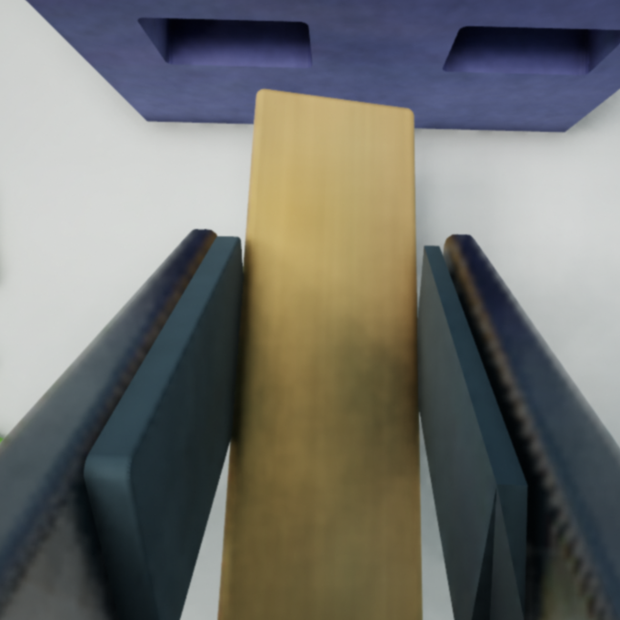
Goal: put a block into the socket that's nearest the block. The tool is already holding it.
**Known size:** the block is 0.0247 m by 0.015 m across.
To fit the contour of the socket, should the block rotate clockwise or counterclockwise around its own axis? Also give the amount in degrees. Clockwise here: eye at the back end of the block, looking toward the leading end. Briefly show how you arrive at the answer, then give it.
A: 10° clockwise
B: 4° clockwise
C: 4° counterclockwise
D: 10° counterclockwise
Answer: Across its leading end, its midline runs from (254, 113) to (402, 132)
Matched to the socket, that would run from (255, 121) to (404, 124)
So it's rolled about 10° clockwise
Answer: D

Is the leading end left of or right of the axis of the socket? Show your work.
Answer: Leading end at (329, 122), socket at (231, 44)
Gap along the axis ≈ 12.5 mm
Pushed straight in, it lands at (331, 47)
Its miss has a component of 100.5 px right
Scale that way ≈ 6.09 px/mm
Offset = 100.5 / 6.09 = 16.5 mm
Answer: right

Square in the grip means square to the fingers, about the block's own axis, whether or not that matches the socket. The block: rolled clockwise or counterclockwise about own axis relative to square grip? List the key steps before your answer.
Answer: Across its leading end, its midline runs from (254, 113) to (402, 132)
Square in the fingers, that would run from (255, 121) to (404, 124)
So it's rolled about 11° clockwise
Answer: clockwise

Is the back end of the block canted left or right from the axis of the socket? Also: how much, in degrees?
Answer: 1° left

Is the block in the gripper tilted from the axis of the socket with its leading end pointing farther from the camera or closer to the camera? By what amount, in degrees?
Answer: 15° farther

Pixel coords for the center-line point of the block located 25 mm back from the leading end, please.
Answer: (325, 266)

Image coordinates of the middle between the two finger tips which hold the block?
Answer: (330, 308)

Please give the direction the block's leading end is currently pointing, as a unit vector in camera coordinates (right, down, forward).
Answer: [0.02, -0.96, 0.28]

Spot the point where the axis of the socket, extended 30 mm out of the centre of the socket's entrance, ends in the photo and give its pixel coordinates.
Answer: (225, 225)

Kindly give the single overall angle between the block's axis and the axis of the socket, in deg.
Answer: 15
